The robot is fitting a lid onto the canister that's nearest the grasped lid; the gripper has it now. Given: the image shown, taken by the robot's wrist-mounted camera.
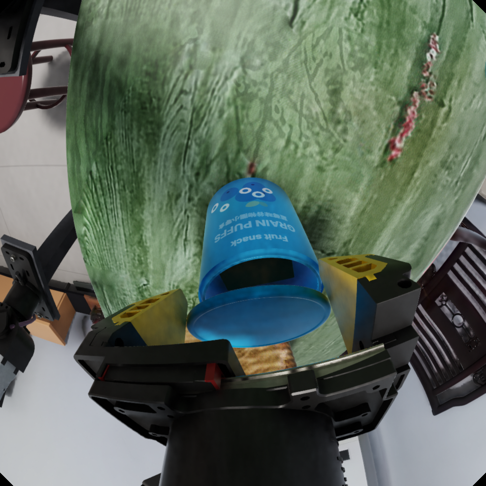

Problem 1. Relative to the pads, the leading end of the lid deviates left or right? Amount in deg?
Can't tell exactly from this view: probably between 24.0 deg left and 7.0 deg right. I'd look again from closer, or from another side.
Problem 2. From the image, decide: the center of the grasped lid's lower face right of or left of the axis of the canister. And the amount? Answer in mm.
Left, 5 mm
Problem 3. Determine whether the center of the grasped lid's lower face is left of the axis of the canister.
Yes
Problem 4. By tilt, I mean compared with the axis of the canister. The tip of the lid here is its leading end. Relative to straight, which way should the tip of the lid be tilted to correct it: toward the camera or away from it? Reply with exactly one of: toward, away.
away
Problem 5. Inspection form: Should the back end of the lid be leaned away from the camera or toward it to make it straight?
The back end should be leaned 9.3° toward the camera.
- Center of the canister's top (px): [263, 300]
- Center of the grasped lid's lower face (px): [259, 321]
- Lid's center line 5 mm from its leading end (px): [260, 327]
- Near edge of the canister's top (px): [257, 256]
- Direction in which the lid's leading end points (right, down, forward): [-0.07, -0.75, 0.66]
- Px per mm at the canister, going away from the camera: 0.8
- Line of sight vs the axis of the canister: 54.0 deg
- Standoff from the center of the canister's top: 17 mm
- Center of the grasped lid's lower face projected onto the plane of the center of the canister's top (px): [256, 302]
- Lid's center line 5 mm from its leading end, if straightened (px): [260, 327]
